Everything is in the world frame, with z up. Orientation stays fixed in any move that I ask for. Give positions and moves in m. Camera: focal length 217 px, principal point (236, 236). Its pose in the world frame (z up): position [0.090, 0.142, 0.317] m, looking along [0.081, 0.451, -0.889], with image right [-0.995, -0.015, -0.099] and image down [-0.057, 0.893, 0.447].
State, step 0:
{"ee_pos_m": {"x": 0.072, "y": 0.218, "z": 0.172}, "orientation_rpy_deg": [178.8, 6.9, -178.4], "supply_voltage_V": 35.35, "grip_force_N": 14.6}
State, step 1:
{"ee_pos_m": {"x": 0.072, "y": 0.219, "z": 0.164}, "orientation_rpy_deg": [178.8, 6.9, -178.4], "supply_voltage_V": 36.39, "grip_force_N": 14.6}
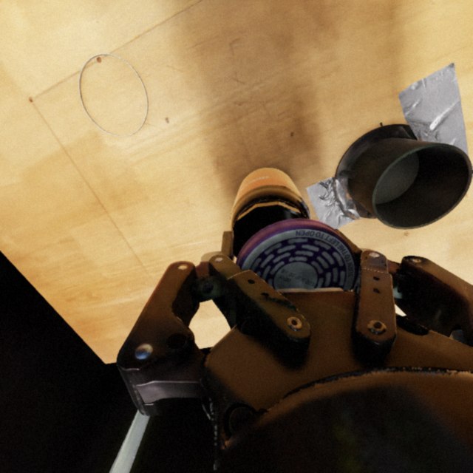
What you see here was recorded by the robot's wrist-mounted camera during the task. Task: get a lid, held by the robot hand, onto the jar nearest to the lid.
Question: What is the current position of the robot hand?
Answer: {"x": 0.072, "y": 0.219, "z": 0.164}

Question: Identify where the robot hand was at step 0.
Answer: {"x": 0.072, "y": 0.218, "z": 0.172}

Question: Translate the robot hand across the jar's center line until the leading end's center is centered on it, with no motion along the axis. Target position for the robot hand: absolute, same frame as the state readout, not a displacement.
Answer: {"x": 0.082, "y": 0.221, "z": 0.164}

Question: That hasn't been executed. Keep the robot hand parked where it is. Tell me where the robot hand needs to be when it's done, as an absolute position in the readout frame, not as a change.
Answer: {"x": 0.072, "y": 0.219, "z": 0.164}
